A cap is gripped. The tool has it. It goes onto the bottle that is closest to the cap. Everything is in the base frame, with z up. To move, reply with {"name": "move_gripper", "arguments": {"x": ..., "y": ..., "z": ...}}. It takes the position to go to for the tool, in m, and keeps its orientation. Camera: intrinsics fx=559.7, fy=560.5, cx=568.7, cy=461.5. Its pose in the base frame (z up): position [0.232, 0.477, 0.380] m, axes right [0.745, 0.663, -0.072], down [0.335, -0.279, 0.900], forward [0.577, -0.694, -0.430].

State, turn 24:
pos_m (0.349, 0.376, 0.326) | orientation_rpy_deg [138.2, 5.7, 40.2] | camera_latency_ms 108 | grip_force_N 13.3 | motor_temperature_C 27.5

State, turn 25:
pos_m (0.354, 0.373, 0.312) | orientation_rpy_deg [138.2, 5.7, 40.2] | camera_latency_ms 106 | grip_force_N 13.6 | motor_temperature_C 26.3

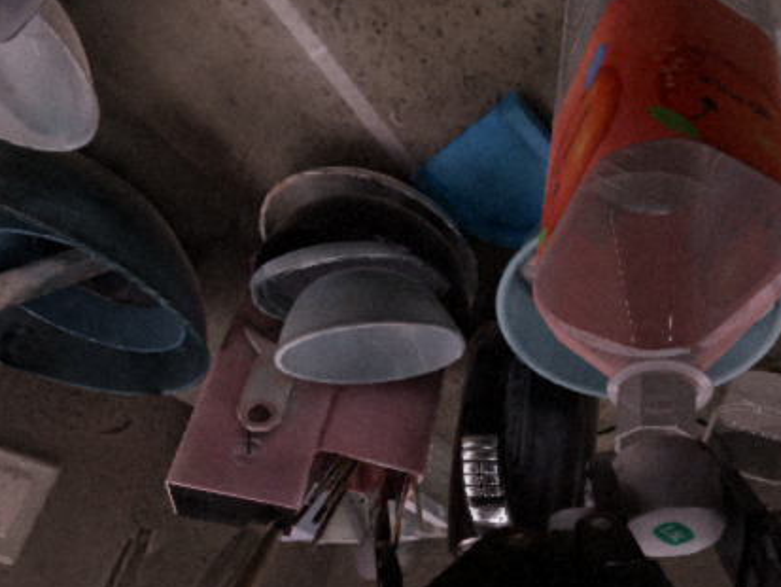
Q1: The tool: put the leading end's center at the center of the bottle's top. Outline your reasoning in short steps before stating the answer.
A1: Now at (0.354, 0.373, 0.312)
Move by (-0.001, -0.002, -0.007)
x: 0.354 - 0.001 = 0.353
y: 0.373 - 0.002 = 0.371
z: 0.312 - 0.007 = 0.305
Answer: {"name": "move_gripper", "arguments": {"x": 0.353, "y": 0.371, "z": 0.305}}
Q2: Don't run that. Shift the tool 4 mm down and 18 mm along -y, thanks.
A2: {"name": "move_gripper", "arguments": {"x": 0.354, "y": 0.355, "z": 0.308}}
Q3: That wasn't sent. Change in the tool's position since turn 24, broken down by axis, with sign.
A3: (0.005, -0.003, -0.014)
